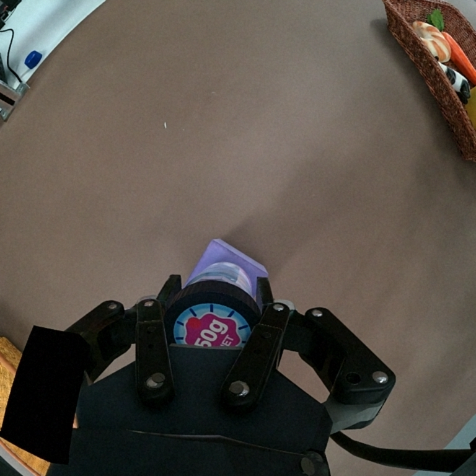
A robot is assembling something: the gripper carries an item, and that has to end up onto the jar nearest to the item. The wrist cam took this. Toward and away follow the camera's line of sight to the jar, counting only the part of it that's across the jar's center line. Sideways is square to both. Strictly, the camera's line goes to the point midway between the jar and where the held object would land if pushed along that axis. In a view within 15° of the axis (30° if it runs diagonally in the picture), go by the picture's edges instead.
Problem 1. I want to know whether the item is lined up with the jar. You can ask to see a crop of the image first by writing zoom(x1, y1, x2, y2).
zoom(150, 250, 310, 410)
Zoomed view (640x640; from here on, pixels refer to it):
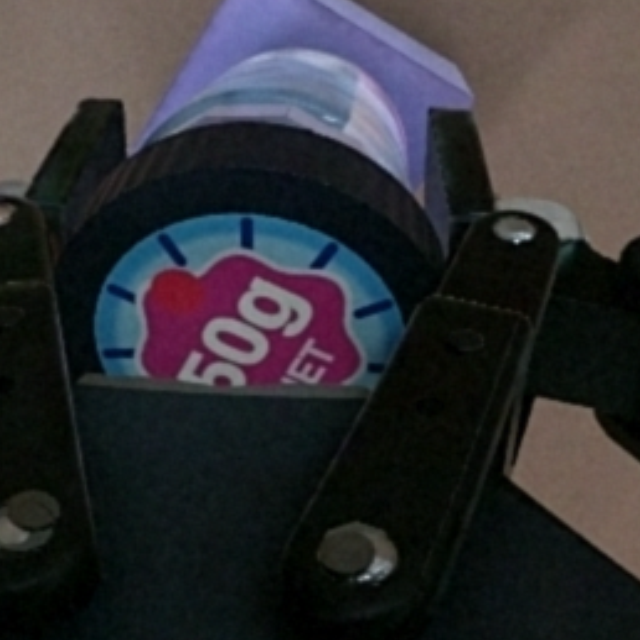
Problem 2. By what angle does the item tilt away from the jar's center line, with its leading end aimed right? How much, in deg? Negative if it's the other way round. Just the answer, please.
-6
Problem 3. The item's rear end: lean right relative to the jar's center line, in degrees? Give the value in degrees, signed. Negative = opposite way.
6
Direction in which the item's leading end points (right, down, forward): [0.01, -0.23, 0.97]
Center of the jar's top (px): [252, 261]
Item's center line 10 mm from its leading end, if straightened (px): [247, 318]
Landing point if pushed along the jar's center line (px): [267, 265]
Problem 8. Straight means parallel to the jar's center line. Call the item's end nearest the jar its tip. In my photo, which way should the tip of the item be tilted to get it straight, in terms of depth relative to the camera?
Away from the camera
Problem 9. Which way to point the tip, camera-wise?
Away from the camera.
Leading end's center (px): [257, 291]
